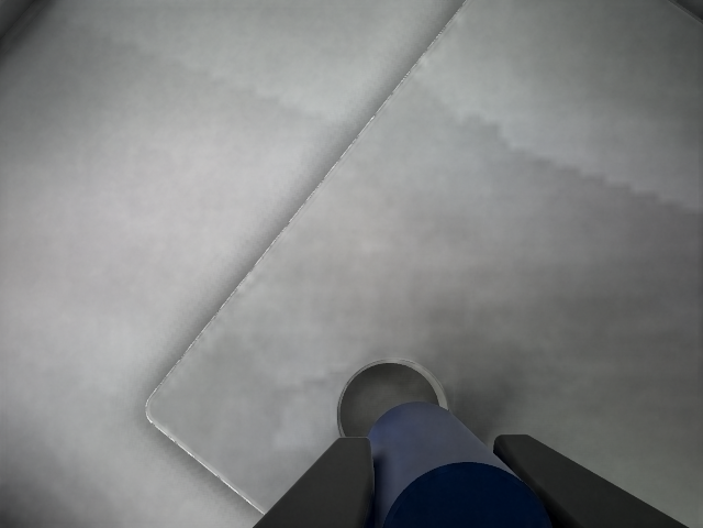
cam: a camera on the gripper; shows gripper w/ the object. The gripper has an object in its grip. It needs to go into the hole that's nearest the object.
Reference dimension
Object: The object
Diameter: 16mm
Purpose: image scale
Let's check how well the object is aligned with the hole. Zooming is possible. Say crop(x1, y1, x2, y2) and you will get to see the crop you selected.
crop(250, 278, 500, 528)
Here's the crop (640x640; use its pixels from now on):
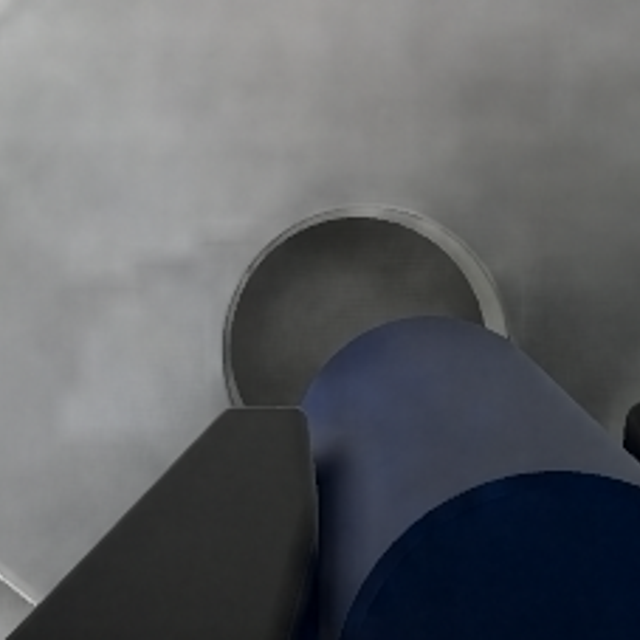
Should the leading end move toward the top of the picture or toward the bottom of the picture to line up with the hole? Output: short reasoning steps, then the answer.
Leading end at (430, 455), hole at (365, 350)
Gap along the axis ≈ 2.7 mm
Pushed straight in, it lands at (427, 451)
Its miss has a component of 101.4 px toward the bottom of the picture
Scale that way ≈ 17.27 px/mm
Offset = 101.4 / 17.27 = 5.9 mm
Answer: up
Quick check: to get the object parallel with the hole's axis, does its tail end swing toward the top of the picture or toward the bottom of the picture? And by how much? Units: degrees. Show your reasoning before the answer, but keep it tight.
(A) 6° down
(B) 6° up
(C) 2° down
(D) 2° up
Leading end at (430, 455)
30 mm back along its center line: (493, 577)
If it were straight, that would be at (475, 501)
The difference has a component of 75.9 px toward the bottom of the picture
At about 23.45 px/mm, that's 75.9 / 23.45 = 3.2 mm
Its tail end leans asin(3.2 / 30) = 6° that way, so its leading end points toward the top of the picture
Answer: B
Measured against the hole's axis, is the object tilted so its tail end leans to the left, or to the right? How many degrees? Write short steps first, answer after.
Leading end at (430, 455)
30 mm back along its center line: (493, 577)
If it were straight, that would be at (475, 501)
The difference has a component of 17.1 px to the right
At about 22.82 px/mm, that's 17.1 / 22.82 = 0.7 mm
Its tail end leans asin(0.7 / 30) = 1° that way, so its leading end points to the left
Answer: 1° right
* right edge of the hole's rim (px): (509, 350)
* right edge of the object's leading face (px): (569, 454)
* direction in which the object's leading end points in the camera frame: [-0.01, 0.05, 1.00]
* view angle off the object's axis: 11°
